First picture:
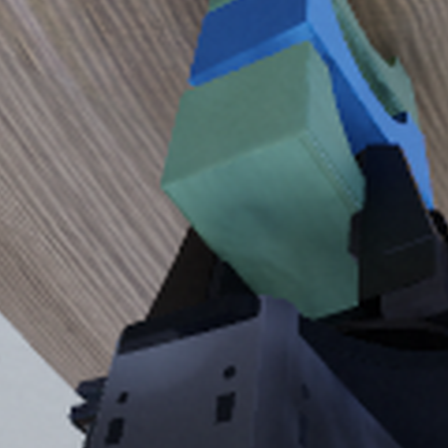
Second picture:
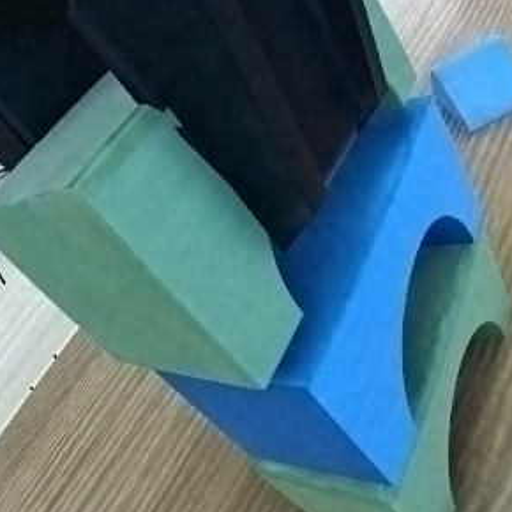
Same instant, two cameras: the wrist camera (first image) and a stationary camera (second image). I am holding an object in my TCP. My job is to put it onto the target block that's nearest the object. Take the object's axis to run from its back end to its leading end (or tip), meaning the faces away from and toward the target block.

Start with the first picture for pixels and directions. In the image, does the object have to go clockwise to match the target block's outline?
No.
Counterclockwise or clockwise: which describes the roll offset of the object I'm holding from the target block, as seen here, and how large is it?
Clockwise, 2°.
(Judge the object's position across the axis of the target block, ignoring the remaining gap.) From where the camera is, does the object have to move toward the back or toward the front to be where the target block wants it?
front
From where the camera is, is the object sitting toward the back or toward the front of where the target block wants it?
back
